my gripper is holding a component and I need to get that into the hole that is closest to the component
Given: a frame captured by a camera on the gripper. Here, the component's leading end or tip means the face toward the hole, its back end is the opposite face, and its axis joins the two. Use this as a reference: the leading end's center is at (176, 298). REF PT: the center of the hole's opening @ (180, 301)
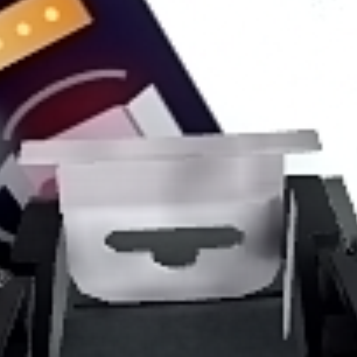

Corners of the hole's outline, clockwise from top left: (73, 303), (286, 290), (287, 296), (73, 309)
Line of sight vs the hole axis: 51°
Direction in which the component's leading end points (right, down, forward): [0.06, 0.95, 0.29]
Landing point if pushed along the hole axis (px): (176, 300)
